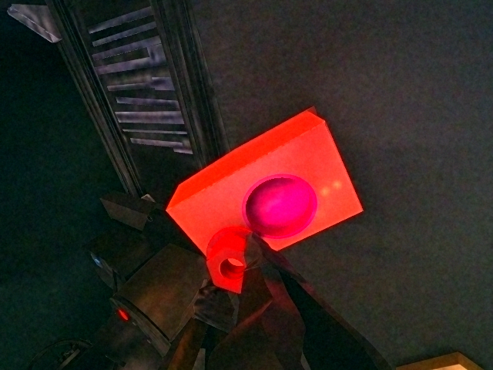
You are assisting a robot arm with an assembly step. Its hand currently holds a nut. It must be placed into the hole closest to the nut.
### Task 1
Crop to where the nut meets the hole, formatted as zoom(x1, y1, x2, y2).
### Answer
zoom(80, 100, 330, 350)
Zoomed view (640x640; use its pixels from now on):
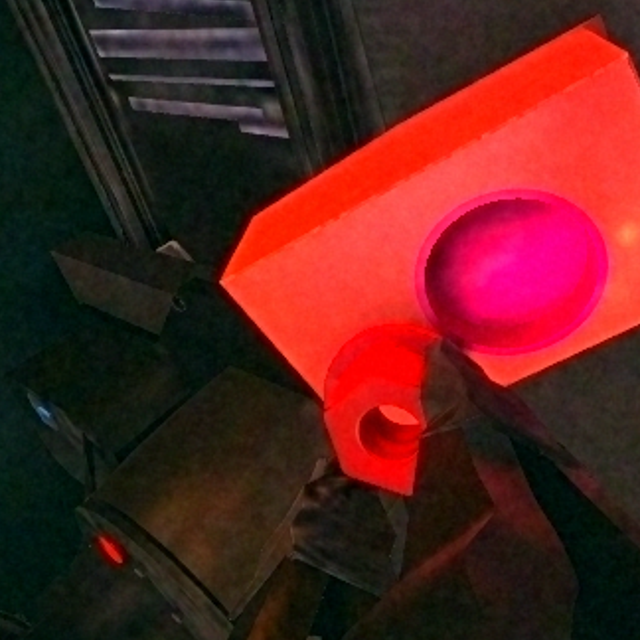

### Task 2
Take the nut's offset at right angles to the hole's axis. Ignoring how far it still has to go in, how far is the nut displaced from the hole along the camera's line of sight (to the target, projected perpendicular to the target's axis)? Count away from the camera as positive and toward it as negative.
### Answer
+18 mm

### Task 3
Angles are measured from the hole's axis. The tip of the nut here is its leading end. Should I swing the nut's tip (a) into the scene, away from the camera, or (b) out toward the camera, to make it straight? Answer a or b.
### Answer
b

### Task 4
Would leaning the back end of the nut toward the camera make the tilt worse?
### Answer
Yes

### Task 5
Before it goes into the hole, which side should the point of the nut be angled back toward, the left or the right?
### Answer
It should be angled back toward the left.

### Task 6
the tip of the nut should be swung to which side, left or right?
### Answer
left

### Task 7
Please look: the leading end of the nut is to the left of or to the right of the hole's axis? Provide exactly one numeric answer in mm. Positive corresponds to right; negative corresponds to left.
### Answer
-26

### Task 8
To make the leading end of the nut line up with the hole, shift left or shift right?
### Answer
right

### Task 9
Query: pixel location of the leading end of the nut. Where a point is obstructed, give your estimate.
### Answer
[404, 397]

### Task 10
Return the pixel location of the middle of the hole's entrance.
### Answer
[511, 277]

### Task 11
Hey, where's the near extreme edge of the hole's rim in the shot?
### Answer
[504, 199]

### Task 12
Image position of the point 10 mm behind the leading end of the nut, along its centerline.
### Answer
[394, 424]

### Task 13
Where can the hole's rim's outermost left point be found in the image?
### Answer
[425, 289]

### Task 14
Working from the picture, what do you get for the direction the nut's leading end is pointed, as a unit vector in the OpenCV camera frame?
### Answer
[0.17, -0.24, 0.95]

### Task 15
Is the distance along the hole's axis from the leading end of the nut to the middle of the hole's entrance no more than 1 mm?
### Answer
no

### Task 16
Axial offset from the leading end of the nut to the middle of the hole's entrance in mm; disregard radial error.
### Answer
14 mm

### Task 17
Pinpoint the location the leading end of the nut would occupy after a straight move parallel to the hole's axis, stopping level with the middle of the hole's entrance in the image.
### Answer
[404, 356]

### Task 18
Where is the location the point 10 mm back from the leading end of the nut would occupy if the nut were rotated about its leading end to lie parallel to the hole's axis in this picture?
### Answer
[404, 433]
